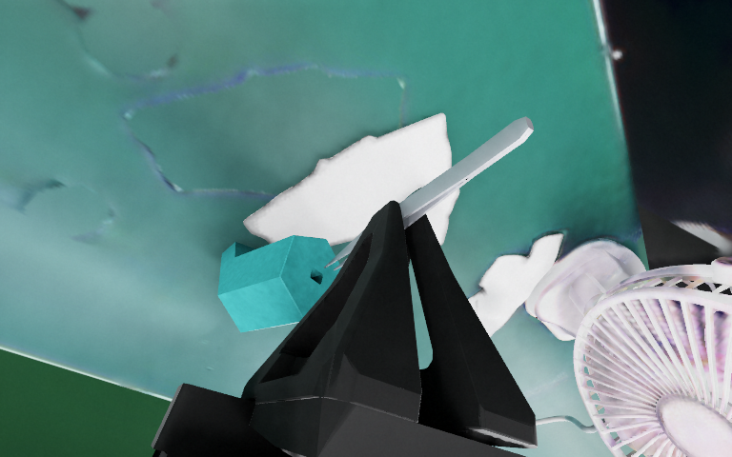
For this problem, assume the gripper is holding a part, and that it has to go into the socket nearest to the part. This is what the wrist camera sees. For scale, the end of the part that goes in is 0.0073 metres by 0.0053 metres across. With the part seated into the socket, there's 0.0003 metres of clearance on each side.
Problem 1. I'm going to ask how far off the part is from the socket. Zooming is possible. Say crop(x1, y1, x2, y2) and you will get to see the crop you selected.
crop(270, 220, 370, 320)
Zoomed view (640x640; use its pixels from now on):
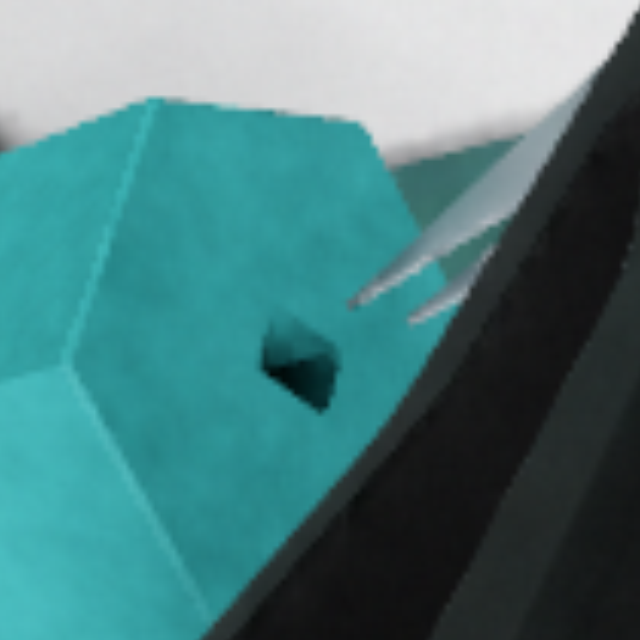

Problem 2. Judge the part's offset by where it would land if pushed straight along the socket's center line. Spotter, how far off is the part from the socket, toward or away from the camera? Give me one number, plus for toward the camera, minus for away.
-7.0 mm

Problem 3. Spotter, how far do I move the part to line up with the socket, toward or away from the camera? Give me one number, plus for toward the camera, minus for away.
+7.0 mm

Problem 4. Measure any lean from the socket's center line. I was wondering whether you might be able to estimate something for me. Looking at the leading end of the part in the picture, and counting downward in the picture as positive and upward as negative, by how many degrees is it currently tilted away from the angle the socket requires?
+11°

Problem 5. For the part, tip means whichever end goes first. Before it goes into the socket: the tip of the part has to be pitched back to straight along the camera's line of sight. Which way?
Toward the lens

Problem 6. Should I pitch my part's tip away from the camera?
No.

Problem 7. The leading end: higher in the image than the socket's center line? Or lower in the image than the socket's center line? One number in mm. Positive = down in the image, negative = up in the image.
-1.8

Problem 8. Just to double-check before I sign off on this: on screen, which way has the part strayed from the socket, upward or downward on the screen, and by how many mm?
Upward, 1.8 mm

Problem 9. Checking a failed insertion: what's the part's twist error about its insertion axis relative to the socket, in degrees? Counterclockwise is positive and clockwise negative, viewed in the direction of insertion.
10°

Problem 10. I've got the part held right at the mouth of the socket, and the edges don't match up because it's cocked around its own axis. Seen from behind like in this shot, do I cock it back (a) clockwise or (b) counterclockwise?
a

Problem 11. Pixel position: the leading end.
(380, 313)

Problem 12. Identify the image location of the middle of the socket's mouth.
(300, 359)

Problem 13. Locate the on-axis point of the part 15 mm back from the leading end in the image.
(470, 248)

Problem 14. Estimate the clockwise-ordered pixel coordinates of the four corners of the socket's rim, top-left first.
(275, 300), (343, 351), (326, 418), (256, 368)

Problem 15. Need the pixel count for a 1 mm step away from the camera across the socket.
8.9

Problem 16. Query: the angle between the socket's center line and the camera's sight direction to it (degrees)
48°

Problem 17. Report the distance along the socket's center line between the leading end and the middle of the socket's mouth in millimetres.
2.9 mm

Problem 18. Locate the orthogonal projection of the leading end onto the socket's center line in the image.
(328, 351)

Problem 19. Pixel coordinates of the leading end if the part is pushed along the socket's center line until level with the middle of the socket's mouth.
(352, 321)
